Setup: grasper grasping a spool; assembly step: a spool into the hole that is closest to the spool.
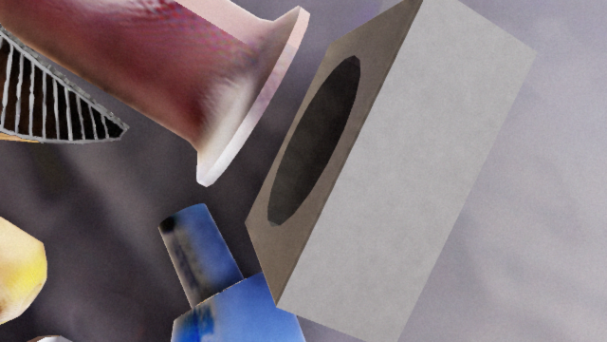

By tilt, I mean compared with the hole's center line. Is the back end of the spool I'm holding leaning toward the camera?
Yes.
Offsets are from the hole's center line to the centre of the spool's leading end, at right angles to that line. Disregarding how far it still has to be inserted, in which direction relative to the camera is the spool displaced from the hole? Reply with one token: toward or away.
toward
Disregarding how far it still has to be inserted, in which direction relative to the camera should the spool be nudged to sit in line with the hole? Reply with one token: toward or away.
away
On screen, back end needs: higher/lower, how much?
Lower, 4.4°
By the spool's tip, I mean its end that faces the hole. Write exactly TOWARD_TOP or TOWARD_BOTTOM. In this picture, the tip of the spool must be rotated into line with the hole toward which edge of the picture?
TOWARD_TOP
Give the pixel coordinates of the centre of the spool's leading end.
(254, 99)
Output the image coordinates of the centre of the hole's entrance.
(309, 140)
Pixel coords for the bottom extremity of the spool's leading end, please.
(205, 184)
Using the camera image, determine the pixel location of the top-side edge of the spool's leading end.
(305, 12)
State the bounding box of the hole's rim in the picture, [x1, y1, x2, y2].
[267, 55, 360, 226]
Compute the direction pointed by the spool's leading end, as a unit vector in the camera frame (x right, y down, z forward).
[0.83, 0.48, 0.29]
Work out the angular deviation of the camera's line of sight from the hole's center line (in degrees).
76.7 degrees
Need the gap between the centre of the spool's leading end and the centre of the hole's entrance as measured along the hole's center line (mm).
28.4 mm
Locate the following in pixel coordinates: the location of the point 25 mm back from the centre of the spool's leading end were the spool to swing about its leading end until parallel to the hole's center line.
(195, 69)
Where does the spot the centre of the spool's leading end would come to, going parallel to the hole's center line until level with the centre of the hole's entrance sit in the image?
(317, 131)
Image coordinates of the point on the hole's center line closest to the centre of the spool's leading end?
(248, 110)
